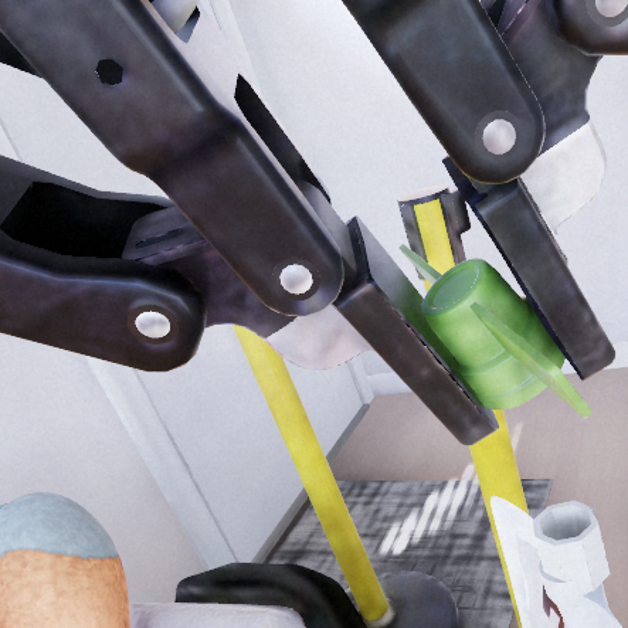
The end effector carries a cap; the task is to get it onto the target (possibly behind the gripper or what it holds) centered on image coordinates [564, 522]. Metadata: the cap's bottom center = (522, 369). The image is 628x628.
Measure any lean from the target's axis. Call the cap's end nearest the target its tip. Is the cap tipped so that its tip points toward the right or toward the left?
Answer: Its tip points toward the right.

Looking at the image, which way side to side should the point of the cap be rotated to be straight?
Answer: Left

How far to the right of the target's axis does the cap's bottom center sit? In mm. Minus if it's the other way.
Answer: -0.7

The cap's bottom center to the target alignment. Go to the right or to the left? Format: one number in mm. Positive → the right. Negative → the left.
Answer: +0.7

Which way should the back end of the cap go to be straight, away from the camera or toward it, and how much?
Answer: Away from the camera, 10 degrees.

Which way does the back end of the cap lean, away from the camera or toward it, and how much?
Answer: Toward the camera, 10 degrees.

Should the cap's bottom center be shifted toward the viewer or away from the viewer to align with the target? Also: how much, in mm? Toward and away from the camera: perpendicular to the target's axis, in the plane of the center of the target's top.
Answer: Toward, 4.2 mm

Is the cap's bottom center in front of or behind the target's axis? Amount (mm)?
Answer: Behind, 4.2 mm

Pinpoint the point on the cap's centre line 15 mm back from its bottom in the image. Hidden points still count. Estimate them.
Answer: (470, 308)

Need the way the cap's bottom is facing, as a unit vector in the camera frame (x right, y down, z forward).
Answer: [0.60, 0.61, 0.52]

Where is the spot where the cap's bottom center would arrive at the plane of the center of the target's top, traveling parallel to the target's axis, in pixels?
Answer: (557, 509)

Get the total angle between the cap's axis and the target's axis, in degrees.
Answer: 24°

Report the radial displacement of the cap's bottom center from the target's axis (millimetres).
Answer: 4.2 mm
